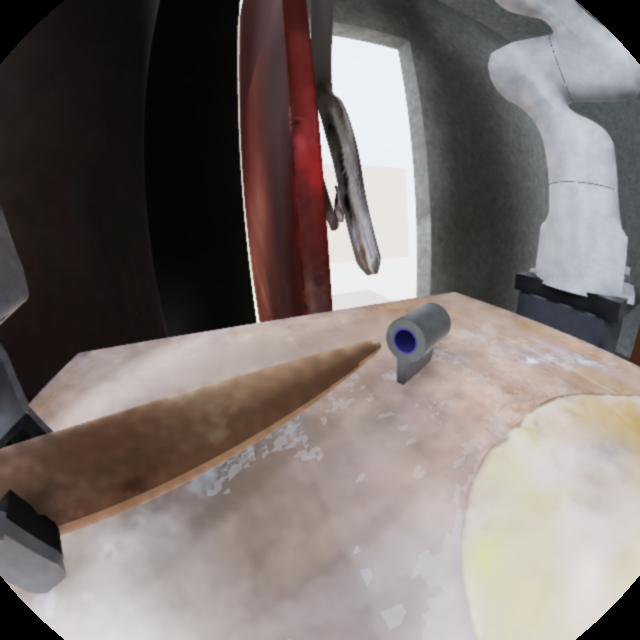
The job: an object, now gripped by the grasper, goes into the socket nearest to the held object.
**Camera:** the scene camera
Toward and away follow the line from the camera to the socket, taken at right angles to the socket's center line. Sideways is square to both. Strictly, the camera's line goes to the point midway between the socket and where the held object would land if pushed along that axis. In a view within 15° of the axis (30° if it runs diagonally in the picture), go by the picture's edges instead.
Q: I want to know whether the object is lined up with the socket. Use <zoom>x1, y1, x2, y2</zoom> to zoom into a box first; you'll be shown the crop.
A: <zoom>330, 290, 460, 420</zoom>
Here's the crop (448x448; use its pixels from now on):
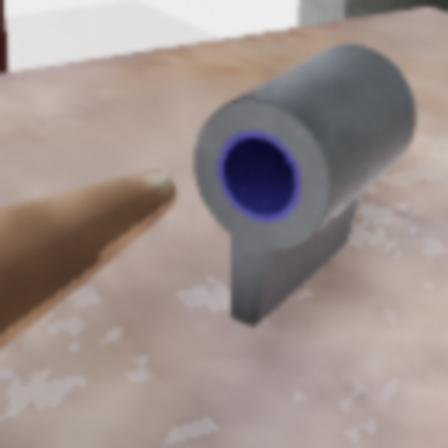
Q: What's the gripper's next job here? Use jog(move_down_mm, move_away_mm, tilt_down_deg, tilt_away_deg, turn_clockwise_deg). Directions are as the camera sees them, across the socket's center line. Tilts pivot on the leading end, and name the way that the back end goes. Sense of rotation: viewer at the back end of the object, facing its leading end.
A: jog(6.1, -2.4, 2, 1, 0)
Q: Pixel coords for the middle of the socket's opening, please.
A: (258, 176)
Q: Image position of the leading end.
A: (162, 188)
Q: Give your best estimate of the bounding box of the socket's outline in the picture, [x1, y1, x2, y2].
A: [223, 137, 294, 215]
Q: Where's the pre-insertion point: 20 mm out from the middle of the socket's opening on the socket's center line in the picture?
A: (186, 225)
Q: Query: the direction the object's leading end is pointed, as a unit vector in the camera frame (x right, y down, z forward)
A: [0.72, -0.24, 0.65]
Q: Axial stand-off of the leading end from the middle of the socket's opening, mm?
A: 17 mm
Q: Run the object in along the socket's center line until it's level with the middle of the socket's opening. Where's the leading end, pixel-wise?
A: (226, 149)
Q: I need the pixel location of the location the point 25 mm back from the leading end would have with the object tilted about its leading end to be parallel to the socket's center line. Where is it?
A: (44, 257)
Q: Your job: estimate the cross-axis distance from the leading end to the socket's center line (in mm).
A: 7 mm
